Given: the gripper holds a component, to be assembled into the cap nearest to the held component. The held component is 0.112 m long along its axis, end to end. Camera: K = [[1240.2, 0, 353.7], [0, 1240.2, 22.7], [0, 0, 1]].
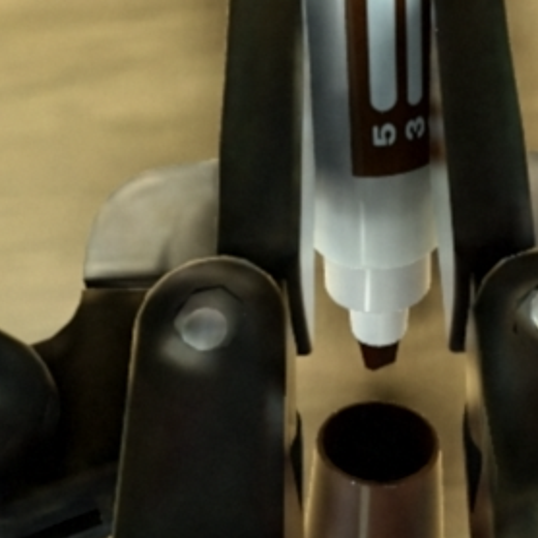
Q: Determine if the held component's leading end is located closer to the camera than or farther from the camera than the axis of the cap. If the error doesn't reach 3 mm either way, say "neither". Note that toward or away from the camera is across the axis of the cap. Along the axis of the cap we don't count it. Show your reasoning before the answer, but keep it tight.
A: Leading end at (383, 368), cap at (378, 440)
Gap along the axis ≈ 7.6 mm
Pushed straight in, it lands at (380, 418)
Its miss has a component of 22.4 px farther from the camera
Scale that way ≈ 5.48 px/mm
Offset = 22.4 / 5.48 = 4.1 mm
Answer: farther
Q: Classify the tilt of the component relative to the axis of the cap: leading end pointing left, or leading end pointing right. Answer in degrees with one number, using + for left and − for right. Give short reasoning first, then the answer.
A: Leading end at (383, 368)
30 mm back along its center line: (376, 159)
If it were straight, that would be at (393, 154)
The difference has a component of 16.8 px left
At about 8.78 px/mm, that's 16.8 / 8.78 = 1.9 mm
Its rear end leans asin(1.9 / 30) = 4° that way, so its leading end points right
Answer: -4
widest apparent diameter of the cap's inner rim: 114 px
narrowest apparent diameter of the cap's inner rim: 78 px
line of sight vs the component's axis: 50 degrees
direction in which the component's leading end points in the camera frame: [0.03, 0.91, 0.41]
